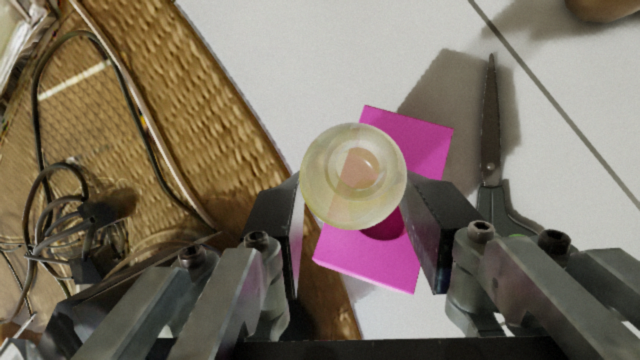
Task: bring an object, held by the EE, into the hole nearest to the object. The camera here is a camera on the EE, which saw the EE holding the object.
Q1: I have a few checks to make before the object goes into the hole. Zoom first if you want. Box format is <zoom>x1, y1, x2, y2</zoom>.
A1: <zoom>180, 0, 480, 300</zoom>
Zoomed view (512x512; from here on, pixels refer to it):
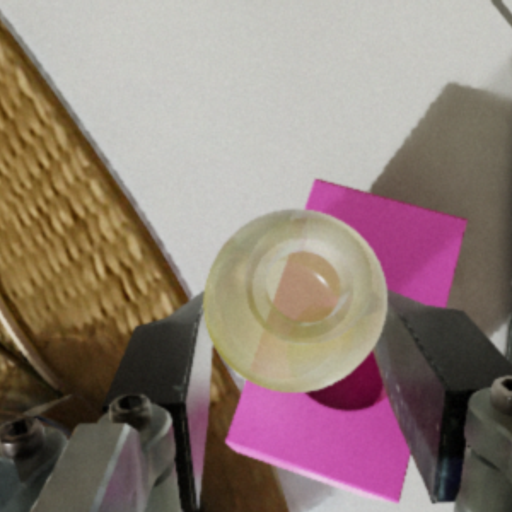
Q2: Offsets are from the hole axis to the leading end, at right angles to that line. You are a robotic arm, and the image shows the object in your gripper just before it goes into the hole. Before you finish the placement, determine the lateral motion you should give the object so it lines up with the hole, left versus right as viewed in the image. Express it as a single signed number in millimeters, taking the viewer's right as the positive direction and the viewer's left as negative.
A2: +22.3 mm
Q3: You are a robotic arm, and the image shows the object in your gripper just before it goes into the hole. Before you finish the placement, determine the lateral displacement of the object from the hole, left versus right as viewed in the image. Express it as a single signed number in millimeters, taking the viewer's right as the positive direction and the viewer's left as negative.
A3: -22.3 mm
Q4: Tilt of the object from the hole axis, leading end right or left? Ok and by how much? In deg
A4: left, 5°
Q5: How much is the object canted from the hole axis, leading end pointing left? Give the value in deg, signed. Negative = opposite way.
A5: 5
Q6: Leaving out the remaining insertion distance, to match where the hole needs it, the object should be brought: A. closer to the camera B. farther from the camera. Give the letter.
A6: A
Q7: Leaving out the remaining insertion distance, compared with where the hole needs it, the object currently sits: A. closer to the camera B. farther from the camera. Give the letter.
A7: B
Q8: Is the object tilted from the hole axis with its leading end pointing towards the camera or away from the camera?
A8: away
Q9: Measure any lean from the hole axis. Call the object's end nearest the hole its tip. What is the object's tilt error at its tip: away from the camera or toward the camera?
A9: The tip is off by 12° away from the camera.
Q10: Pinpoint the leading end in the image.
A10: [280, 319]
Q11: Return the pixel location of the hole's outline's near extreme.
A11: [329, 407]
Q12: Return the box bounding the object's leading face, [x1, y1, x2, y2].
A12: [227, 266, 334, 373]
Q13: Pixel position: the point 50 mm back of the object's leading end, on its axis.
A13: [290, 306]
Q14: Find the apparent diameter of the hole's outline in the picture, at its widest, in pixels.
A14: 120 px
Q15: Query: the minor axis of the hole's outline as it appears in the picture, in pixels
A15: 113 px
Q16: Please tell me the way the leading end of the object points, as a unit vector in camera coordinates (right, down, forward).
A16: [0.04, 0.08, 1.00]
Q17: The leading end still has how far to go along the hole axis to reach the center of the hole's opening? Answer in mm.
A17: 6.0 mm
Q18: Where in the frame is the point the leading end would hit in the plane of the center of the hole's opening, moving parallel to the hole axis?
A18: [280, 325]
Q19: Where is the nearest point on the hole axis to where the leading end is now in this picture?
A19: [348, 346]
